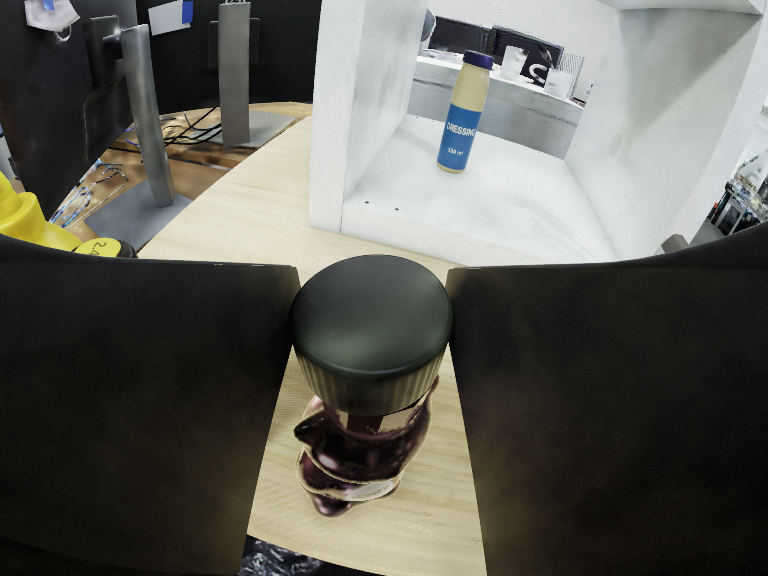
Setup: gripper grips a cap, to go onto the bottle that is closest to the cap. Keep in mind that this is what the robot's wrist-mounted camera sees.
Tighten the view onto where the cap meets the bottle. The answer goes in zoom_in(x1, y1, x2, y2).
zoom_in(220, 260, 470, 510)
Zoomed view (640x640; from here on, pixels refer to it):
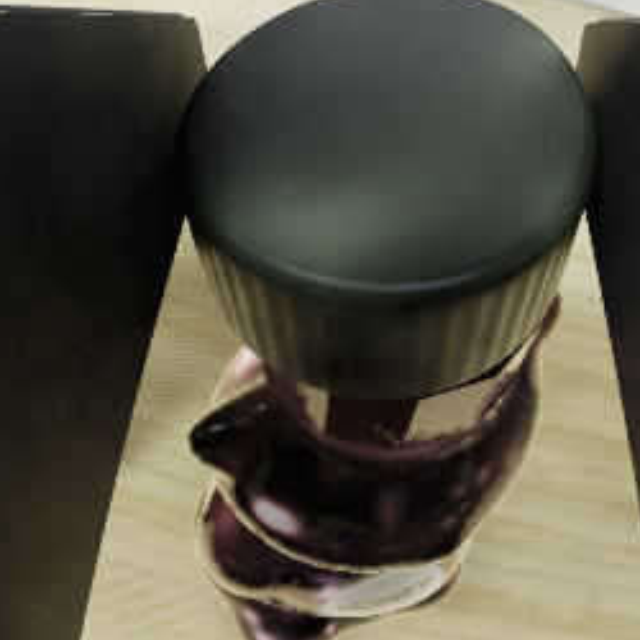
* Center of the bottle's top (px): (400, 258)
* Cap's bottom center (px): (386, 229)
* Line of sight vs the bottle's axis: 33°
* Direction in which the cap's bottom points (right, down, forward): [-0.01, 0.66, 0.75]
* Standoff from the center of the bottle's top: 5.4 mm
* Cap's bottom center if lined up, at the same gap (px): (407, 231)
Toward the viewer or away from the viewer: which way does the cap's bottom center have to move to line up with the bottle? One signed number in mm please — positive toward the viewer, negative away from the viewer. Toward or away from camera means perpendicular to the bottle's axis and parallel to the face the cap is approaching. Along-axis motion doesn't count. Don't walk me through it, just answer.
-0.4
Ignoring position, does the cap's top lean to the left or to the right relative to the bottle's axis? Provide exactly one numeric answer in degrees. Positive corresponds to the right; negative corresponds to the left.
-7
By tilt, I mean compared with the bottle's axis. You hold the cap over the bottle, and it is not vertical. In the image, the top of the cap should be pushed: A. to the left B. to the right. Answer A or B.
B
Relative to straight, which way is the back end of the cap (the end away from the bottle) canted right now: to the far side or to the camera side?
Camera side
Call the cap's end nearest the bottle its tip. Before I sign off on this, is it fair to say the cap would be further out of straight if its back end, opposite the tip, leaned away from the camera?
No
